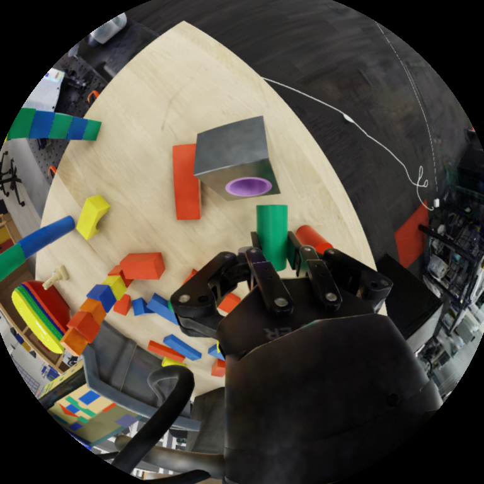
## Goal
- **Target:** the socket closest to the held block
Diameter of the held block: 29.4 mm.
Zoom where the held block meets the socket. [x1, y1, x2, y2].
[200, 150, 320, 270]
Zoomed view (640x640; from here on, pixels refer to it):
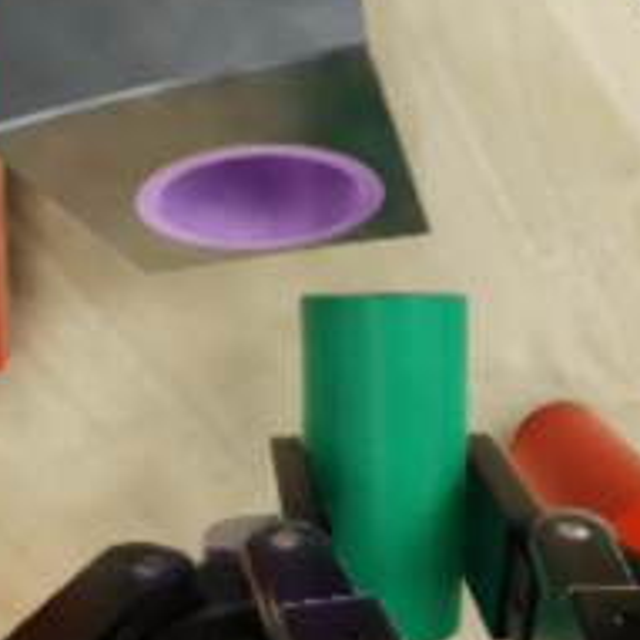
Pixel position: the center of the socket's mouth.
(260, 202)
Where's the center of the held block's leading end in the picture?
(383, 293)
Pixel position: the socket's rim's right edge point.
(363, 195)
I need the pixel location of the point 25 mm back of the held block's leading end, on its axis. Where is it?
(384, 436)
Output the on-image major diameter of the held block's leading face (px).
170
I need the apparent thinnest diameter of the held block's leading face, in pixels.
3
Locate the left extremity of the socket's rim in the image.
(158, 211)
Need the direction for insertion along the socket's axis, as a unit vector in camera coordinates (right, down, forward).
[-0.04, -0.99, 0.13]
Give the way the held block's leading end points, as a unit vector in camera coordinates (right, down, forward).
[-0.03, -0.98, -0.22]
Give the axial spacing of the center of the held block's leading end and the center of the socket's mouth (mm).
9.4
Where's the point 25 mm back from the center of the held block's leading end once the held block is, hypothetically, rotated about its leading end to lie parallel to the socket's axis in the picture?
(394, 435)
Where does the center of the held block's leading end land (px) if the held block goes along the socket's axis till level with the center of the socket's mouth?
(378, 242)
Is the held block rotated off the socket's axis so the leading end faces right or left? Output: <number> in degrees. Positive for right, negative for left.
2.9
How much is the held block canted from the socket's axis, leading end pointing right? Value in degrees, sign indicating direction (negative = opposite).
2.9
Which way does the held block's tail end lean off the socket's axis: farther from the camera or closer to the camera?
Farther
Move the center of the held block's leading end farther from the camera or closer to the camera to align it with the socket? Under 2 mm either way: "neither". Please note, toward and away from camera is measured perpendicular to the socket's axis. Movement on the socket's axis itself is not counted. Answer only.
Closer
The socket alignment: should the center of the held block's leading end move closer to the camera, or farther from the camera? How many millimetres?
20.2 mm closer
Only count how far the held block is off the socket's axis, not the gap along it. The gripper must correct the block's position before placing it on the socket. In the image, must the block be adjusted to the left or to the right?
To the left
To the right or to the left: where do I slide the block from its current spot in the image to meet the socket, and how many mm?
To the left, 19.0 mm
